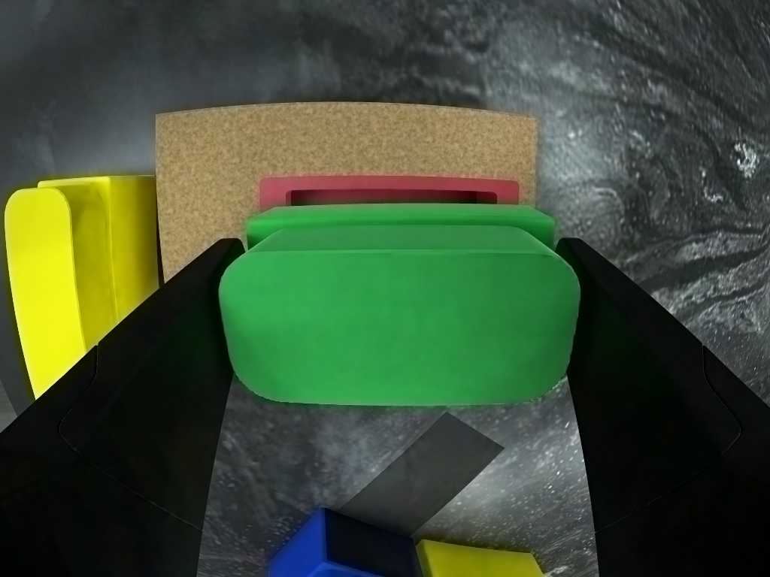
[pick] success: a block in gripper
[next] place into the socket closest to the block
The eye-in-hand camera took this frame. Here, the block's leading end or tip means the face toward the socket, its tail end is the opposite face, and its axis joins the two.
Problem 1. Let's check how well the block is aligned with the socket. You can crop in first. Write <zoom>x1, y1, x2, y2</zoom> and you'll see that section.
<zoom>170, 60, 550, 440</zoom>
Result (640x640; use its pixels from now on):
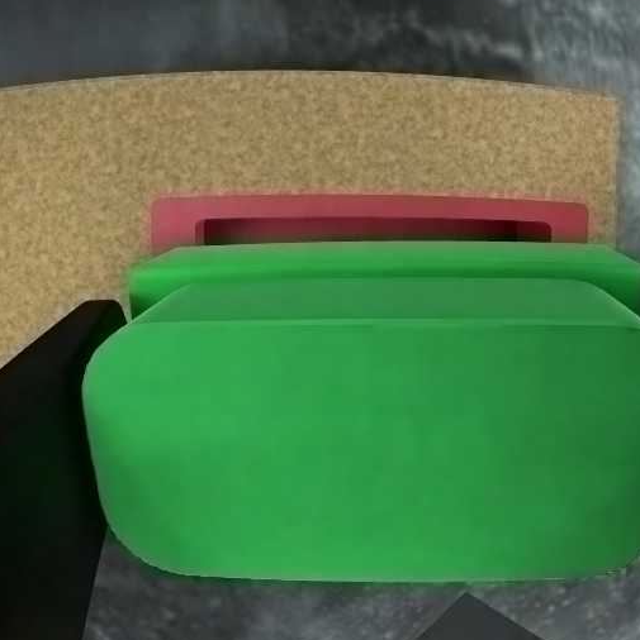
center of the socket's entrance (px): (380, 309)
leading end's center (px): (389, 348)
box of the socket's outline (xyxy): [194, 219, 551, 403]
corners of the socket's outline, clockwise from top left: (194, 219), (551, 222), (541, 391), (202, 403)
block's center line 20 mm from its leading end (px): (388, 396)
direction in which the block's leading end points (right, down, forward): [0.05, -0.34, 0.94]
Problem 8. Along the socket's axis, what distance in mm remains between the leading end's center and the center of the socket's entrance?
Hard to tell when looking along the axis: probably 14 to 27 mm. A side view would settle it.
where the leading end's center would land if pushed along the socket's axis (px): (365, 320)
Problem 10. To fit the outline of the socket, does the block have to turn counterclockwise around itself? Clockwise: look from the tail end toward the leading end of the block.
no
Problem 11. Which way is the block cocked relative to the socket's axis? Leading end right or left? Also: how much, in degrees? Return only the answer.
right, 11°
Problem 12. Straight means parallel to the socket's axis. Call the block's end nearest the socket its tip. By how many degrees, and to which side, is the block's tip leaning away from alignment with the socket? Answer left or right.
11 degrees, right
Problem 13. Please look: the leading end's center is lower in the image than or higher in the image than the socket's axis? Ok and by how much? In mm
lower, 2.0 mm
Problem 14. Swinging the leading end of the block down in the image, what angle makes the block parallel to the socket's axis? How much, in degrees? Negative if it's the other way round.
+4
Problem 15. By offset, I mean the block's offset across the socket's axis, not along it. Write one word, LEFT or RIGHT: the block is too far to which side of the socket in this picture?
LEFT
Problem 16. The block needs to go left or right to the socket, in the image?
Right
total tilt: 12°
